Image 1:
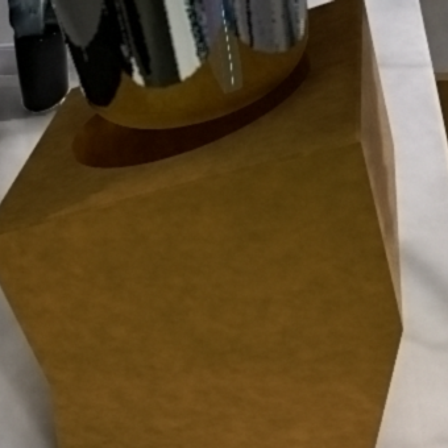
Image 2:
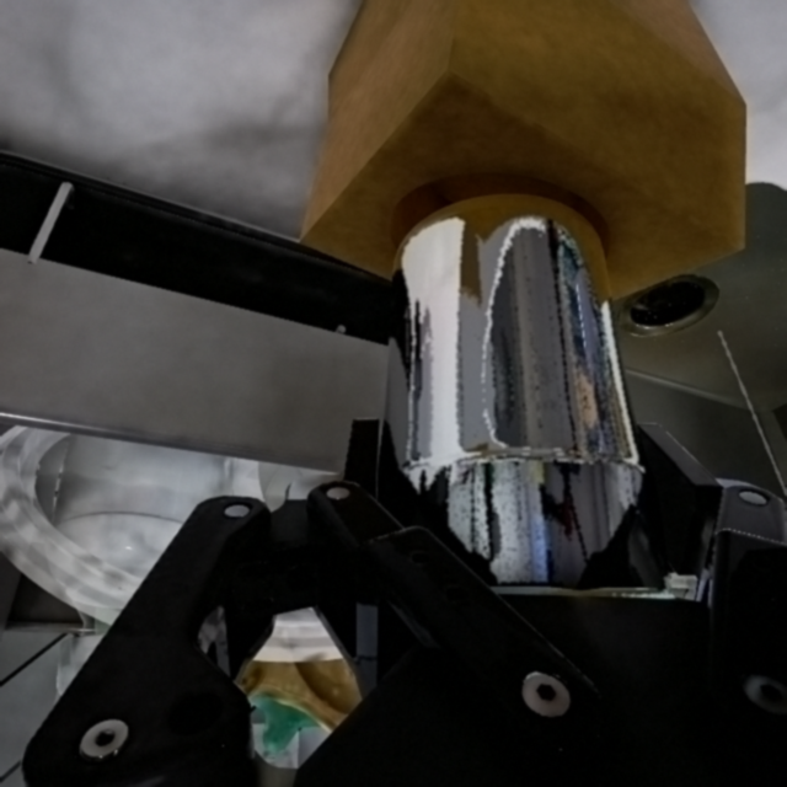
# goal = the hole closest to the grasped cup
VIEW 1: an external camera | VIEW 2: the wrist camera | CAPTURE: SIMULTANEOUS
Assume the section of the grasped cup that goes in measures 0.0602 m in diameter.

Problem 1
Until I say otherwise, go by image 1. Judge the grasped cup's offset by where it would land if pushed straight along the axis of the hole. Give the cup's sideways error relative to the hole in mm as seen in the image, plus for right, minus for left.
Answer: +4 mm

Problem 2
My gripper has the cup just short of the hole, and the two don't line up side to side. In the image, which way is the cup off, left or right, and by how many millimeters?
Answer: Right, 4 mm

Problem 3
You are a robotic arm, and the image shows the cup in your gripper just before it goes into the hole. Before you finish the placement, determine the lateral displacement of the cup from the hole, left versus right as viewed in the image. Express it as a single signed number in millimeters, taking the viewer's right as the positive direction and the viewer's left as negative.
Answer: +4 mm

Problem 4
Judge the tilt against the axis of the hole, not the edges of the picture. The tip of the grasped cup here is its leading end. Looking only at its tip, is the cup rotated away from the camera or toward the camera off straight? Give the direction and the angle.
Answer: Away from the camera, 9°

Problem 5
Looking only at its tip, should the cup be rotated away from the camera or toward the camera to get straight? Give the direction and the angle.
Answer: Toward the camera, 9°

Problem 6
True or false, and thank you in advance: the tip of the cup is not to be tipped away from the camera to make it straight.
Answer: True

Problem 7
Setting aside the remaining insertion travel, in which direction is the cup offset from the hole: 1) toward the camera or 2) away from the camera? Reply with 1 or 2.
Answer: 2

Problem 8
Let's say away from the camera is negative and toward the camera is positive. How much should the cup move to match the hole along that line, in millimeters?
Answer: +2 mm

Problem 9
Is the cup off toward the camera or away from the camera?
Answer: away from the camera

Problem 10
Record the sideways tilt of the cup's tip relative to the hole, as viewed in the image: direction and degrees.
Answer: Left, 6°

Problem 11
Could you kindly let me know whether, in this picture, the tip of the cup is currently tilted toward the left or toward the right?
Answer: The tip is tilted toward the left.

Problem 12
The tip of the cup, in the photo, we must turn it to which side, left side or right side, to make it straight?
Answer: right
